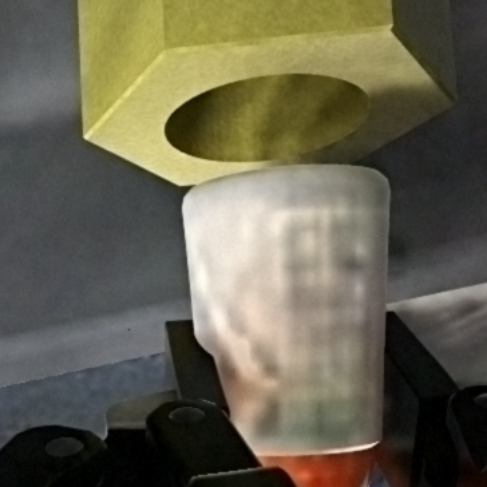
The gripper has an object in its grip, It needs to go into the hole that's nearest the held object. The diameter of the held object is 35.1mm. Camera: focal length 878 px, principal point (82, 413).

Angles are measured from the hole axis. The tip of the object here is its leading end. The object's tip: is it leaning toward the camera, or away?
toward
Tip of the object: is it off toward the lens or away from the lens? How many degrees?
Toward the lens, 10°
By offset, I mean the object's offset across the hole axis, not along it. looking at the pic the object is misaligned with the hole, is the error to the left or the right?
to the right
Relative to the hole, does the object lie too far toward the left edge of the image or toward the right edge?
It lies too far toward the right edge.
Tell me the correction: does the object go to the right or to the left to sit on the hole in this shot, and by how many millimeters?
To the left, 2 millimeters
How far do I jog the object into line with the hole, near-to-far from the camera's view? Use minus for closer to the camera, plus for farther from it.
+6 mm
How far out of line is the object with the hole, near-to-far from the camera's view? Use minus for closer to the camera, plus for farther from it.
-6 mm
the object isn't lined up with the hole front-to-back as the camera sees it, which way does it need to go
back, away from the camera
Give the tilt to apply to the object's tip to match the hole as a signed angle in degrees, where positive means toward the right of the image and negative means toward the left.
-2°
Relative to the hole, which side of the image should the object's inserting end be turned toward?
Left
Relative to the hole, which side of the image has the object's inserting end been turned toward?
Right
